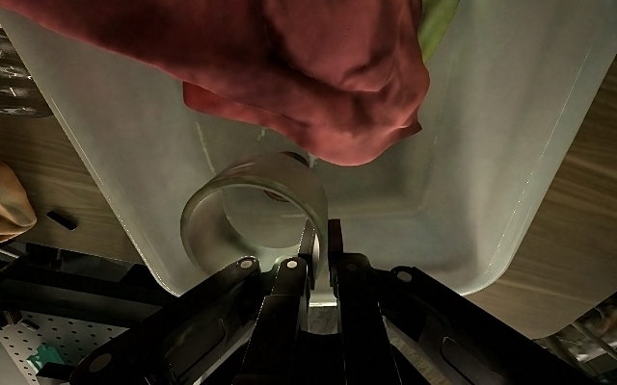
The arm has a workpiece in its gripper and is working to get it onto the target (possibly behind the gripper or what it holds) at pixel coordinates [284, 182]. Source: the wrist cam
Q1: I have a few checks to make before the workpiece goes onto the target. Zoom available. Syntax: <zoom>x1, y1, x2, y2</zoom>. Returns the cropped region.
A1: <zoom>170, 80, 350, 260</zoom>
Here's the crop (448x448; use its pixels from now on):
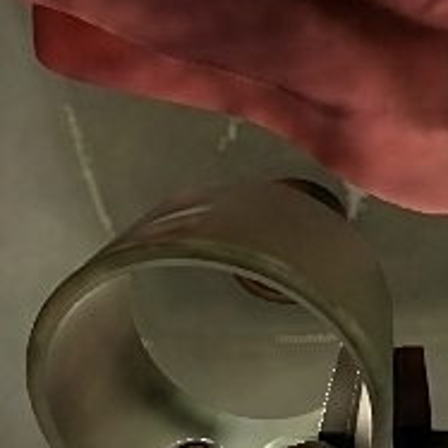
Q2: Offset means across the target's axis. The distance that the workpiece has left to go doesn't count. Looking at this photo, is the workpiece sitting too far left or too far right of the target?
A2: It's sitting too far left.
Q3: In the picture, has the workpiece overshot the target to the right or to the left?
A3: It has overshot to the left.
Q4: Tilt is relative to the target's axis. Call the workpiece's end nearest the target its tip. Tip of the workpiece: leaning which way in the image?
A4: Right
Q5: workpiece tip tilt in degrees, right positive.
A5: 4
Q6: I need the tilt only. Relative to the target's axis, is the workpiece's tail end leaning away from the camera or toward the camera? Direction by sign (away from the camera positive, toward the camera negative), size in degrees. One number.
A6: -2
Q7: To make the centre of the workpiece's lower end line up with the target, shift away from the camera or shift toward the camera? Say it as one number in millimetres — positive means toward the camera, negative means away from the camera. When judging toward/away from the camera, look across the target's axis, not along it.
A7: 0
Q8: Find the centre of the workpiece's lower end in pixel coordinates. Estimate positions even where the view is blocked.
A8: (253, 318)
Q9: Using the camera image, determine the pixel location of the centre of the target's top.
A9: (286, 255)
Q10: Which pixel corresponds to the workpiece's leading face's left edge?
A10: (111, 276)
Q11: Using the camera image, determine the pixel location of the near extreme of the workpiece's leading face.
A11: (288, 185)
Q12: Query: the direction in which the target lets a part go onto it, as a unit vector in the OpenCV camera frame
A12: [0.02, -0.48, 0.88]
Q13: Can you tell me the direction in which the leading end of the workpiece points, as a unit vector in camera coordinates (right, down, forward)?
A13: [0.08, -0.44, 0.90]
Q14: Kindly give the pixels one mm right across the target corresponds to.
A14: 2.7
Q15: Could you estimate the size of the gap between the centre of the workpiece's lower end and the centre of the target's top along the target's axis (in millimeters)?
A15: 47 mm
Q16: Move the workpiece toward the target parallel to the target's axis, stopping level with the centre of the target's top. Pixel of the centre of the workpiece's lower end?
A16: (273, 251)
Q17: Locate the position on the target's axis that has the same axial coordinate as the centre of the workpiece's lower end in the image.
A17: (269, 323)
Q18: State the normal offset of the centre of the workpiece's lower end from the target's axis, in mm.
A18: 5 mm
